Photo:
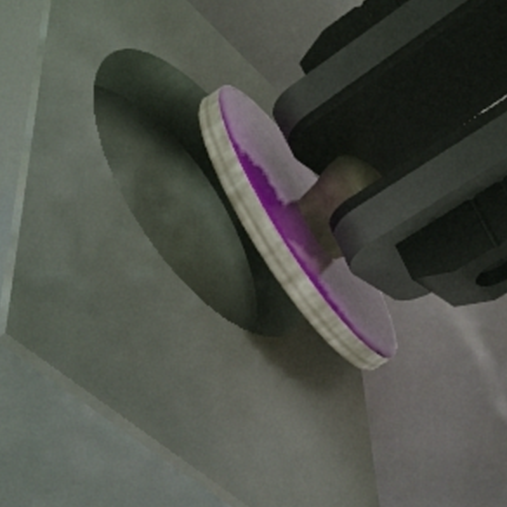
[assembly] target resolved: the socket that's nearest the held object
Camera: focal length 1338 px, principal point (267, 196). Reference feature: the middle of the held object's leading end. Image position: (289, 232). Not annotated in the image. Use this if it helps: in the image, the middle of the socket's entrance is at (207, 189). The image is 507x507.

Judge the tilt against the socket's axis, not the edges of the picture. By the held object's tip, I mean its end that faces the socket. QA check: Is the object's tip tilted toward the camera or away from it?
The tip is tilted 10° toward the camera.
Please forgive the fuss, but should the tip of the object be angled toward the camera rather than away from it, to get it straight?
No
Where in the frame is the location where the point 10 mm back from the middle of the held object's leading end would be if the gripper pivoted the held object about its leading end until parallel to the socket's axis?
(350, 195)
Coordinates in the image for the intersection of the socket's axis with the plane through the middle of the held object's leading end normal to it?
(236, 170)
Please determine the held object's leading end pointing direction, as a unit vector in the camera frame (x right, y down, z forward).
[-0.83, 0.52, 0.21]
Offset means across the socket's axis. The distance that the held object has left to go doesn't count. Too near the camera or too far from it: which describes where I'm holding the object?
Too far from it.
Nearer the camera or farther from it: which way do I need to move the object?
Nearer the camera.
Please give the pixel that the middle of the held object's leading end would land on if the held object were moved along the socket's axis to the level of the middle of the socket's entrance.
(259, 250)
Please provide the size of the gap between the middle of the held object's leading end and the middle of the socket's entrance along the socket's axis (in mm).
5 mm
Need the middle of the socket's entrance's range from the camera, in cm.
17.7 cm
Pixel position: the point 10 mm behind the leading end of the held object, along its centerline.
(352, 193)
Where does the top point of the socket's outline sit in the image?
(119, 49)
